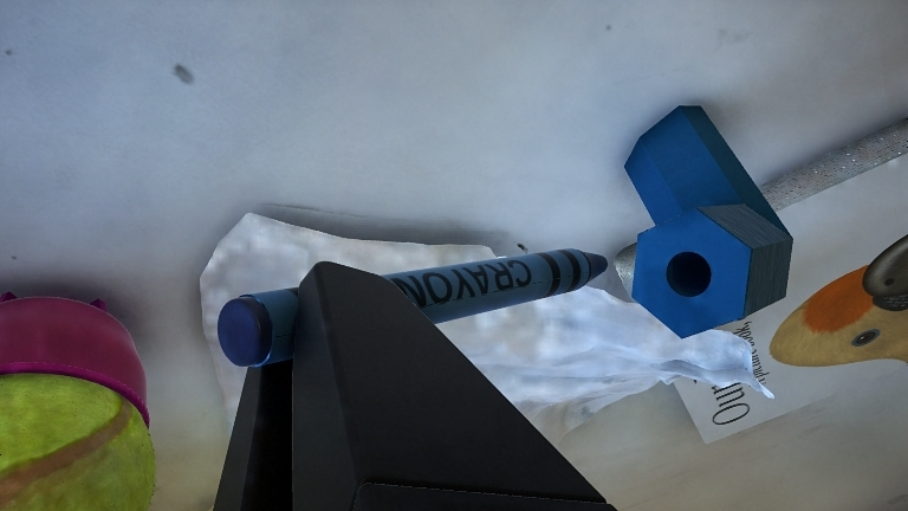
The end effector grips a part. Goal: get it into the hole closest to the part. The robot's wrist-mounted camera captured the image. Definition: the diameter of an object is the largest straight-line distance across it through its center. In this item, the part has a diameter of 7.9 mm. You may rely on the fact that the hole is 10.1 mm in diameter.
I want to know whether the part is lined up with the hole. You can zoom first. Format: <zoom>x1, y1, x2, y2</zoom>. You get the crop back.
<zoom>500, 90, 740, 330</zoom>
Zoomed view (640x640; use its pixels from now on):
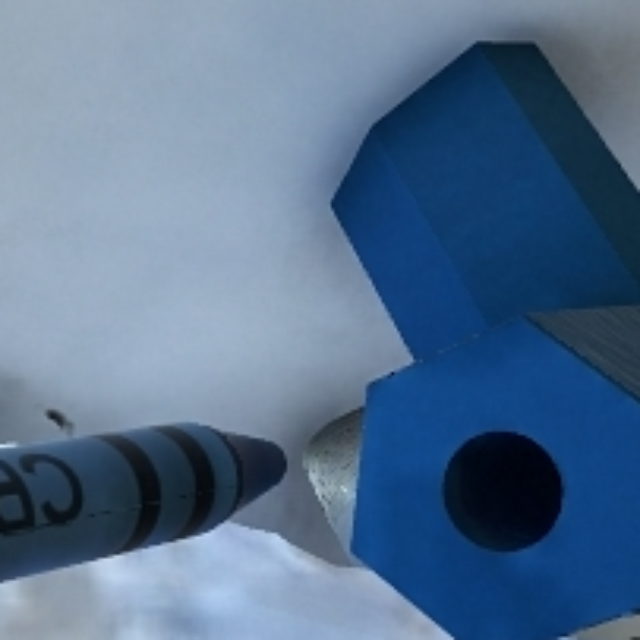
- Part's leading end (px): (267, 463)
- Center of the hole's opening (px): (501, 491)
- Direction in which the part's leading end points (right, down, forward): [0.60, -0.08, 0.79]
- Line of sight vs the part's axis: 27 degrees
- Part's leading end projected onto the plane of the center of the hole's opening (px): (418, 434)
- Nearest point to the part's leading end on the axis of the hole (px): (360, 530)
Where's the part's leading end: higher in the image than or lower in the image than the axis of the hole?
Higher
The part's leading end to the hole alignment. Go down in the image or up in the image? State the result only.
Down
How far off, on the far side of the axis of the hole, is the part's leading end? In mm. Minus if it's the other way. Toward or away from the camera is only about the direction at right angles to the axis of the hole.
5.8
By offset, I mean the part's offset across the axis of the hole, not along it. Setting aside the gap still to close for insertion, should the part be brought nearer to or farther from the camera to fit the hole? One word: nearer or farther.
nearer
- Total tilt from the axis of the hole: 1 degree
